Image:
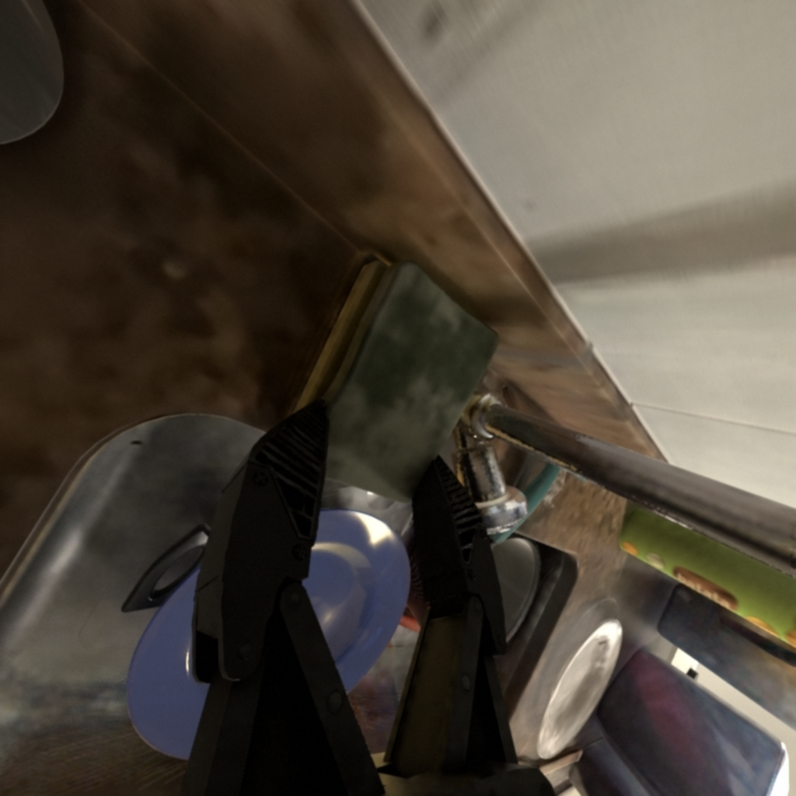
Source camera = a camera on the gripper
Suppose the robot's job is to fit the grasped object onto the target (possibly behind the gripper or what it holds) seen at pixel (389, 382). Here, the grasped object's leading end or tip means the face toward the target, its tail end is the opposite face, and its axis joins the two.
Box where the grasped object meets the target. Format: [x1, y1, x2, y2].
[150, 100, 590, 540]
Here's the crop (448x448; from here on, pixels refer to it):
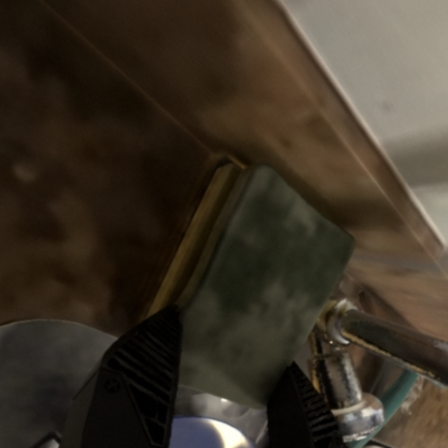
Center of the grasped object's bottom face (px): (247, 293)
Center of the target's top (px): (243, 286)
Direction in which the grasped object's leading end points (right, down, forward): [-0.43, -0.29, 0.86]
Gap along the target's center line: 11.4 mm
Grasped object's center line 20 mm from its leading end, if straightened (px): (268, 300)
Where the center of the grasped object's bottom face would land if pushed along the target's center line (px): (238, 289)

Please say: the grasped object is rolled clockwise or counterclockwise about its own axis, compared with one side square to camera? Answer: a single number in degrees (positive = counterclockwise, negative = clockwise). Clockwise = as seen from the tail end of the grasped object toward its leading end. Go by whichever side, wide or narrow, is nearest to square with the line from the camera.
4.7

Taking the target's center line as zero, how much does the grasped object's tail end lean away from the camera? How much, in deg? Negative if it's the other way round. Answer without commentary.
-2.9

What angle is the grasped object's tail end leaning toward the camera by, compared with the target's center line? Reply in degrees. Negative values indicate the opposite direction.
2.9

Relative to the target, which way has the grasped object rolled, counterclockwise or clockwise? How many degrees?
Counterclockwise, 0.1°

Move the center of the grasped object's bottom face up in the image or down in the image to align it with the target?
Up

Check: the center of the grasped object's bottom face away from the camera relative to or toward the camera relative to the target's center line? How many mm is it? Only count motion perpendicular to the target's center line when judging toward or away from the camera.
Toward, 2.7 mm
